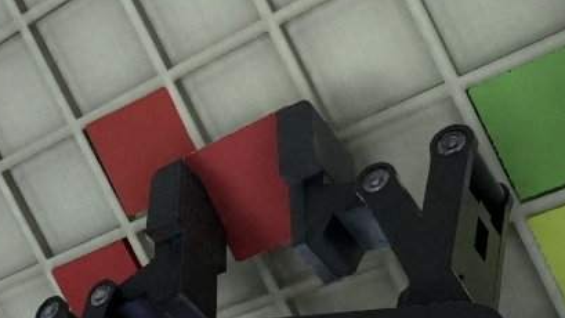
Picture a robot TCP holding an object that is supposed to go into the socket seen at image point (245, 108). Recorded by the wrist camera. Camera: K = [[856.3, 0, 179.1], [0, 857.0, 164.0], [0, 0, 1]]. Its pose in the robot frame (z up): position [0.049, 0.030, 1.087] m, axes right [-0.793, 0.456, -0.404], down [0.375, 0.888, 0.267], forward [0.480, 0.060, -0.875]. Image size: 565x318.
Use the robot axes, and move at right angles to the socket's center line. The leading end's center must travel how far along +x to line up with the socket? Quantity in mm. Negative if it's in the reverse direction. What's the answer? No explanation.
2.5
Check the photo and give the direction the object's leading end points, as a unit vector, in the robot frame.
[0.06, 0.03, -1.00]
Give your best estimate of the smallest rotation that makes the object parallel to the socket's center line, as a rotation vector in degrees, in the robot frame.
[-2, 4, 0]
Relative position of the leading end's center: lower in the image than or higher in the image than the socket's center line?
lower
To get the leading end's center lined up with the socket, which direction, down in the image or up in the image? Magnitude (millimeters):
12.3 mm up
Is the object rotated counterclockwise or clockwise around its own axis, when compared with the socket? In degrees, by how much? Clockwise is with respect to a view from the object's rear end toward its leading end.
1° counterclockwise
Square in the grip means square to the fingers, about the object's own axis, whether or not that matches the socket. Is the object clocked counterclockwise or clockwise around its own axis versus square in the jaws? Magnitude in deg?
1° counterclockwise
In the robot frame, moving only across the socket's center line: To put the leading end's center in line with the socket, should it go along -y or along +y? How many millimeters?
15.6 mm -y
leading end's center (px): (264, 183)
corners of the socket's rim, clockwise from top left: (172, 81), (268, 29), (322, 137), (224, 181)
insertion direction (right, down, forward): [0.40, -0.27, 0.88]
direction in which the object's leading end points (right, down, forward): [0.37, -0.22, 0.91]
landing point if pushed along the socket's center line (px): (285, 165)
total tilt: 4°
